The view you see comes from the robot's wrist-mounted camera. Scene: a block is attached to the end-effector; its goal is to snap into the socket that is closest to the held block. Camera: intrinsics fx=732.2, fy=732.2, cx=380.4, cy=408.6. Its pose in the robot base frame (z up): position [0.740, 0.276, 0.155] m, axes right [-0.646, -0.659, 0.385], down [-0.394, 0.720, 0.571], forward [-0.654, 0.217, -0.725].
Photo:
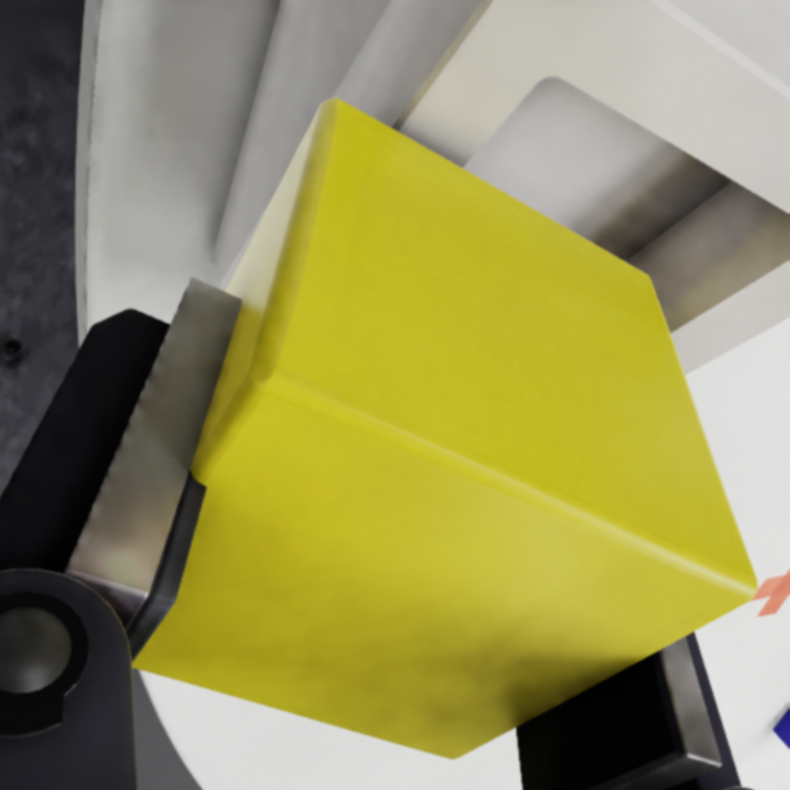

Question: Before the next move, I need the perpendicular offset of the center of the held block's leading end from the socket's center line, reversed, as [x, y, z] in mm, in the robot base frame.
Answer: [-15.3, -15.9, 10.2]
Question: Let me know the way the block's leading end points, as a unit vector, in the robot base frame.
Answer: [-0.21, -0.38, -0.90]
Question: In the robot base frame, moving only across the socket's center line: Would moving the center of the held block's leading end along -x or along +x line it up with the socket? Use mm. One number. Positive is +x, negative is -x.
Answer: -15.3
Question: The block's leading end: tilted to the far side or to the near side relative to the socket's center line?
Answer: far side
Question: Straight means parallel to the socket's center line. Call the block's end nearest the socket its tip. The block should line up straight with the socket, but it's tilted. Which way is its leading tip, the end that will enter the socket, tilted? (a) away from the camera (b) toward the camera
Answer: a
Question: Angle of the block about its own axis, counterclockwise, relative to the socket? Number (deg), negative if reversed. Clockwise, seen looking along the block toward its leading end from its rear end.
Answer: 1
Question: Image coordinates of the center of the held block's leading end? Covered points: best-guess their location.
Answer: [402, 324]
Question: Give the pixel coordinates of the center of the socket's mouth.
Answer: [564, 275]
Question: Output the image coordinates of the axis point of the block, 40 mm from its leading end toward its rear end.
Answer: [394, 556]
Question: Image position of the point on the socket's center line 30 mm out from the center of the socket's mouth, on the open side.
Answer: [585, 453]
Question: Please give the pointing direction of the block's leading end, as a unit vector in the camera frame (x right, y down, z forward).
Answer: [0.04, -0.71, 0.71]
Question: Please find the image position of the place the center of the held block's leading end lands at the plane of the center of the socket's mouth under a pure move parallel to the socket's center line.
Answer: [403, 274]
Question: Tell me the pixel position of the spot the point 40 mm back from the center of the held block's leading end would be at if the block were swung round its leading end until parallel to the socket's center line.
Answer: [397, 596]
